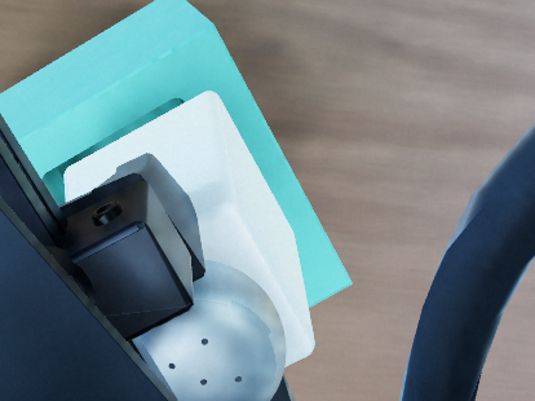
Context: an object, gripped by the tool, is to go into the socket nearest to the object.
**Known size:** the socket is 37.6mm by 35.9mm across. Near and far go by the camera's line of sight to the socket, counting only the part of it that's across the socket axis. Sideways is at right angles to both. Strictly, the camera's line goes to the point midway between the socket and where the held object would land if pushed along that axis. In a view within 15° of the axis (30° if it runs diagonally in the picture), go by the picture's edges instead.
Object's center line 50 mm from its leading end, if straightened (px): (226, 304)
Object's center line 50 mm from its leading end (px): (192, 308)
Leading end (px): (179, 204)
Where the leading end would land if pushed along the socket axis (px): (167, 178)
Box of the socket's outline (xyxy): [37, 93, 259, 311]
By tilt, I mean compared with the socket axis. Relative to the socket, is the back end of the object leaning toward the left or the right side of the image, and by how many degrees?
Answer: Toward the left side, 6 degrees
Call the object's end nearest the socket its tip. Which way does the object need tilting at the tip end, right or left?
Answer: Left
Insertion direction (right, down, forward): [-0.08, -0.35, 0.93]
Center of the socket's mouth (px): (150, 206)
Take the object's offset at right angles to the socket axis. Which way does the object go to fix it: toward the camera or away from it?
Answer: Away from the camera, 4.5 mm.
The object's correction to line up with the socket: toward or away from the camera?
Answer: Away
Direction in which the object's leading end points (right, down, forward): [0.03, -0.36, 0.93]
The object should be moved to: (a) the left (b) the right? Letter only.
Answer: a
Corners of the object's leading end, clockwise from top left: (60, 169), (213, 85), (296, 237), (148, 312)
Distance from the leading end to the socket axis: 7.4 mm
